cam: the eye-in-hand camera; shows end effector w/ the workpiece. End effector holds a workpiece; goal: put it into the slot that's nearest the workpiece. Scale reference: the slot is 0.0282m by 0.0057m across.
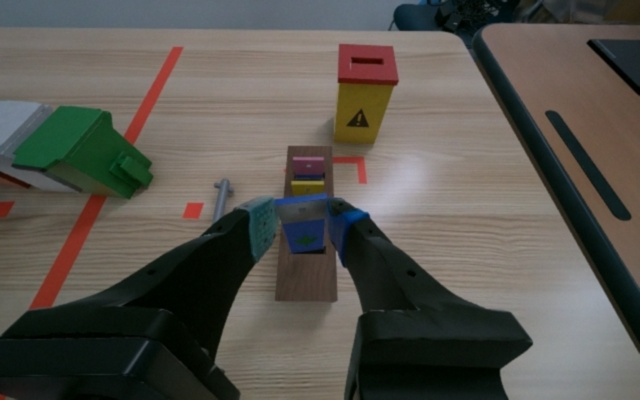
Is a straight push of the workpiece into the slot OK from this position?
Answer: Not yet. Tilt the workpiece's tail end 5 degrees toward the bottom of the picture, pivoting on its leading end. Roll it 8 degrees clockwise, as seen from its tail end. Then push it straight in.
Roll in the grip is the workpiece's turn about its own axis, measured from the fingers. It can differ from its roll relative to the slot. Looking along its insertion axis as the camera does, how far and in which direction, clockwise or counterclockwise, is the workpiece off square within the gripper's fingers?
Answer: It's 8° counterclockwise off square in the fingers.
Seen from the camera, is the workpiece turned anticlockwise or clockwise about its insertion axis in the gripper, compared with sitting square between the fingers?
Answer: Anticlockwise
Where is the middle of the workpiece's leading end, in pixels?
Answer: [307, 249]
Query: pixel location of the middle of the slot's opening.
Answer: [307, 250]
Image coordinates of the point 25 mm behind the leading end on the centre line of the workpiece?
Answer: [305, 237]
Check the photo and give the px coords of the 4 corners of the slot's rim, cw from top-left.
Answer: [289, 246], [325, 246], [325, 254], [289, 254]
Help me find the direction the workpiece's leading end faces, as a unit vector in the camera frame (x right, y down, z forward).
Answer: [-0.01, 0.52, 0.85]
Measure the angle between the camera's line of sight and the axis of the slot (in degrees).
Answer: 14 degrees
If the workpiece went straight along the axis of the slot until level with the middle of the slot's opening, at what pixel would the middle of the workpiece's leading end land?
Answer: [307, 250]
